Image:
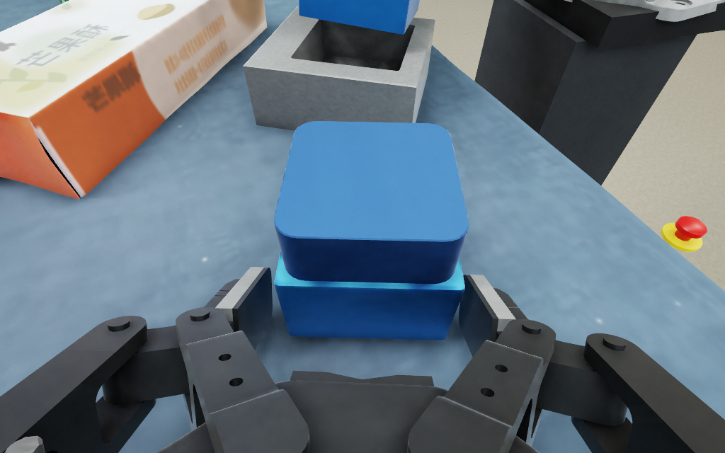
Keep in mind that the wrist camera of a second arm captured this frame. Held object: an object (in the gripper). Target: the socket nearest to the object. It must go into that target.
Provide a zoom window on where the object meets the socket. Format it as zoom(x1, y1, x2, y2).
zoom(220, 0, 440, 220)
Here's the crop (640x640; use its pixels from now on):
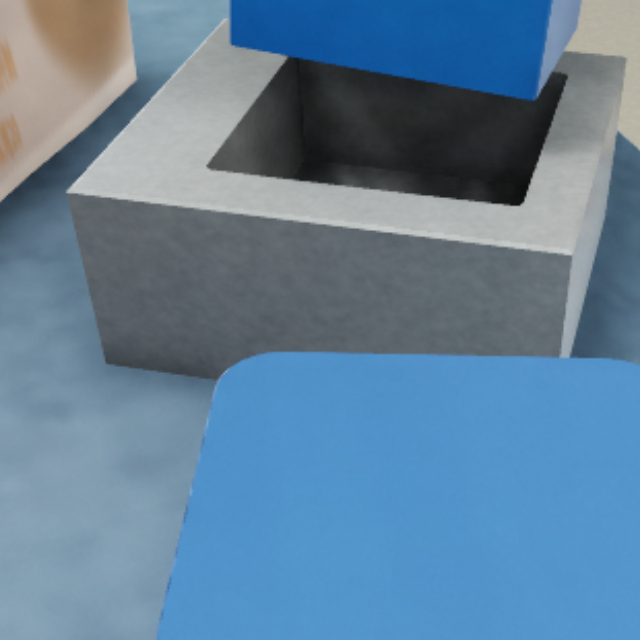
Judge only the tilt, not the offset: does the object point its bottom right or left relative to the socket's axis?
left
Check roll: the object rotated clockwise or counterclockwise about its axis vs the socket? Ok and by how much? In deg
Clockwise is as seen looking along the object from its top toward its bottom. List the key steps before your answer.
Across its bottom, its midline runs from (276, 10) to (558, 60)
Matched to the socket, that would run from (275, 10) to (558, 60)
So it's rolled about 1° clockwise
So: clockwise, 1°
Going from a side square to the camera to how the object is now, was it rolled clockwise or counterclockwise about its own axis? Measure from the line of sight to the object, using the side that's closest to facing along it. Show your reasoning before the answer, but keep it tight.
Across its bottom, its midline runs from (276, 10) to (558, 60)
Square to the camera, that would run from (269, 17) to (559, 52)
So it's rolled about 12° clockwise
So: clockwise
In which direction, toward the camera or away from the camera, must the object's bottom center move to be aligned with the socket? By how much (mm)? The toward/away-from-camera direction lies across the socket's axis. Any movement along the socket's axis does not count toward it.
toward, 20.8 mm
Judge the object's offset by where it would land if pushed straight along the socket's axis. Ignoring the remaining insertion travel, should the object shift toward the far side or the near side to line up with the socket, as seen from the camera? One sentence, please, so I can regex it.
It should shift toward the near side.
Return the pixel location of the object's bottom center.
(415, 35)
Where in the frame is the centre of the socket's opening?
(397, 118)
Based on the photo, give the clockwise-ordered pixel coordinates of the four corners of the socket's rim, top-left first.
(296, 46), (569, 73), (521, 207), (201, 169)
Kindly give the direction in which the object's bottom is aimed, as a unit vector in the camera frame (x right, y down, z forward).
[-0.10, 0.73, 0.67]
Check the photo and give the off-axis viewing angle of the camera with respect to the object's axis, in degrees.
76°
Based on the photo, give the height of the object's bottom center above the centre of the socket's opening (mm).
9.1 mm
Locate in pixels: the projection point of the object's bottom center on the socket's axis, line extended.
(397, 73)
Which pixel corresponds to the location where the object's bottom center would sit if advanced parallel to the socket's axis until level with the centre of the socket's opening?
(415, 78)
